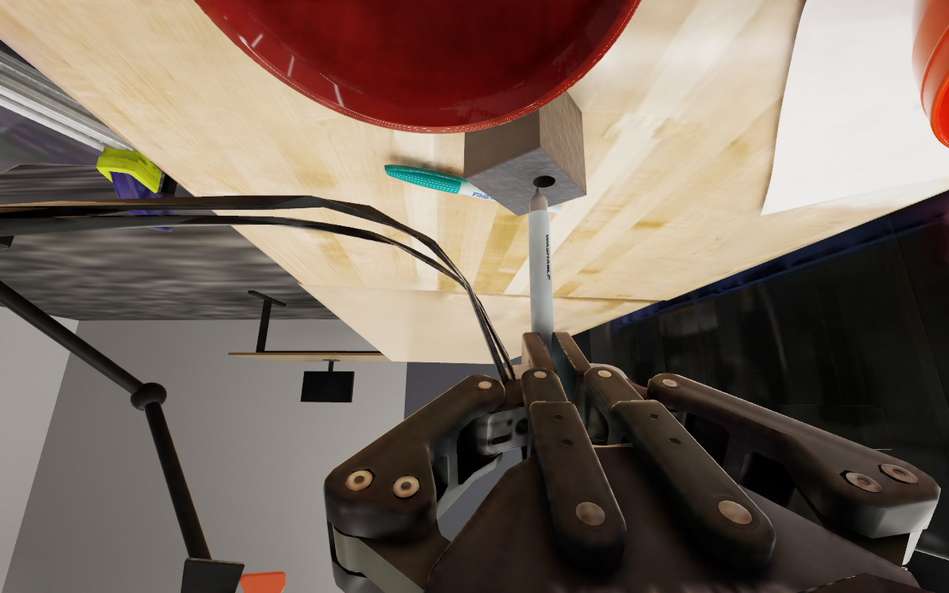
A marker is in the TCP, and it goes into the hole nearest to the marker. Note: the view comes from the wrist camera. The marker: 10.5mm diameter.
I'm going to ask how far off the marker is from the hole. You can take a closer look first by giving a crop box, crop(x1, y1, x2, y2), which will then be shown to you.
crop(470, 150, 580, 260)
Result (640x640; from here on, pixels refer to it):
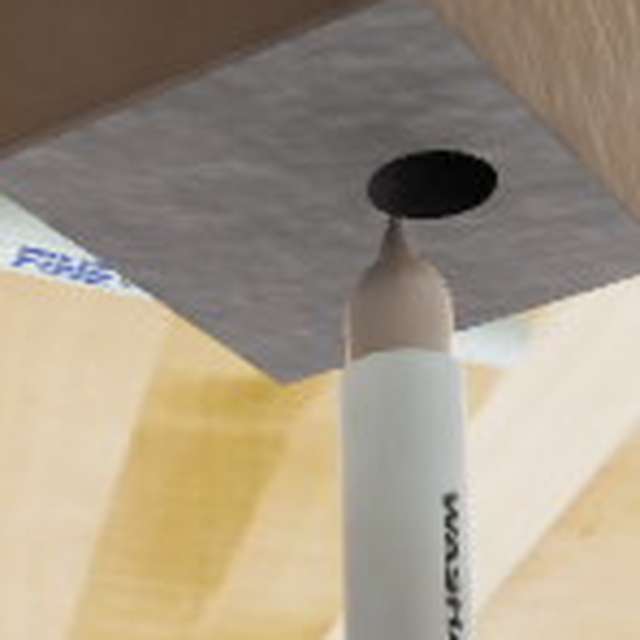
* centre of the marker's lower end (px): [394, 218]
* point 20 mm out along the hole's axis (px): [438, 399]
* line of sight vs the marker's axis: 61 degrees
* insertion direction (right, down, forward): [0.02, -0.97, 0.25]
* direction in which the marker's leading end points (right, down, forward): [0.01, -0.97, 0.23]
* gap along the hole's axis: 4.0 mm
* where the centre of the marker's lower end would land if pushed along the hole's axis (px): [393, 176]
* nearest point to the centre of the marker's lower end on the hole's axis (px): [433, 227]
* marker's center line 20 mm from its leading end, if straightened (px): [400, 434]
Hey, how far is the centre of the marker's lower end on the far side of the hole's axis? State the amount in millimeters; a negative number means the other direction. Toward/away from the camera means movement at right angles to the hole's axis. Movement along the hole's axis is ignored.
-2.0
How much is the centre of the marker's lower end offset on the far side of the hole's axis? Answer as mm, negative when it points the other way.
-2.0
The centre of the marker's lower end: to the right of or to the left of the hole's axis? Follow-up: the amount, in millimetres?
3.2 mm left
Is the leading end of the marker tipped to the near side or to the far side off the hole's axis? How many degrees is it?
1 degree to the near side
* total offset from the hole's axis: 3.8 mm
